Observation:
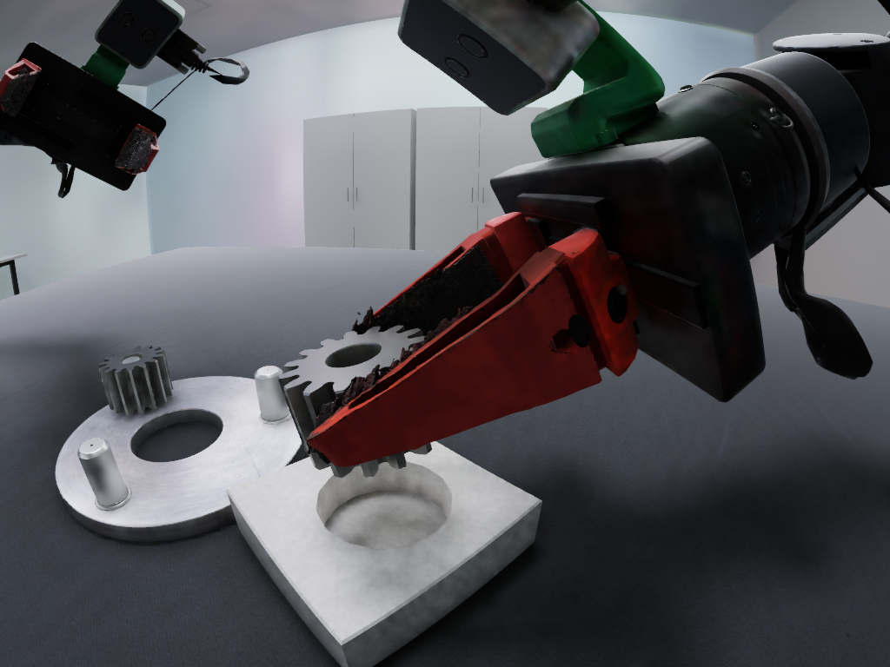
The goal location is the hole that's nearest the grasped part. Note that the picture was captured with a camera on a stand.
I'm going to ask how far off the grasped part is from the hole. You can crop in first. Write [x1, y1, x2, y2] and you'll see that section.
[160, 260, 500, 600]
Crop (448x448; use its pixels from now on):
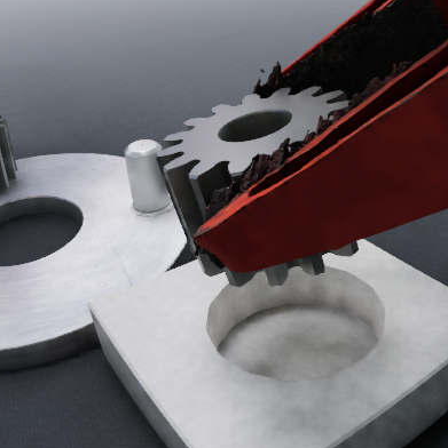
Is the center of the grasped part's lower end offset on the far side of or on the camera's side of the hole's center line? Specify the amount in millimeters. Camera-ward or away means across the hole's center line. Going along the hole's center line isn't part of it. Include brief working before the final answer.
Bottom at (285, 227), hole at (295, 314)
Gap along the axis ≈ 27.9 mm
Pushed straight in, it lands at (292, 321)
Its miss has a component of 6.4 px towards the camera
Scale that way ≈ 2.61 px/mm
Offset = 6.4 / 2.61 = 2.5 mm
Final answer: 2.5 mm to the camera's side
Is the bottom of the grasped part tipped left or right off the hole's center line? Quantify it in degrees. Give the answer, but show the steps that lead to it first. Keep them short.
Bottom at (285, 227)
20 mm back along its center line: (261, 147)
If it were straight, that would be at (280, 145)
The difference has a component of 19.4 px left
At about 4.83 px/mm, that's 19.4 / 4.83 = 4.0 mm
Its upper end leans asin(4.0 / 20) = 12° that way, so its bottom points right
Final answer: 12° right
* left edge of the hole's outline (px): (205, 318)
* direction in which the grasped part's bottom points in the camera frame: [0.18, 0.92, 0.34]
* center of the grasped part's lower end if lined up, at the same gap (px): (288, 221)
